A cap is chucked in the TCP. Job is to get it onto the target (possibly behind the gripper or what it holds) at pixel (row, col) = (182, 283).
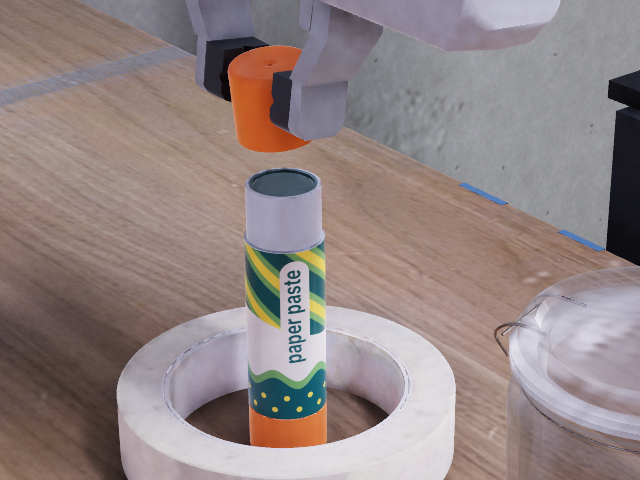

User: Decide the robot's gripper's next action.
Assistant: Tilt the cap's rear end 5 deg right and 5 deg away from the camera, pivoting on its lower end. Shift the cap 0.0011 m right and 0.0016 m toward the camera. Then guide it straight on.
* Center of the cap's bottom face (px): [278, 132]
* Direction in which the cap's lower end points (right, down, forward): [0.10, 0.85, 0.52]
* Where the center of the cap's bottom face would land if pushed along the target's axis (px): [279, 180]
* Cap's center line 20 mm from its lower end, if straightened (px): [277, 72]
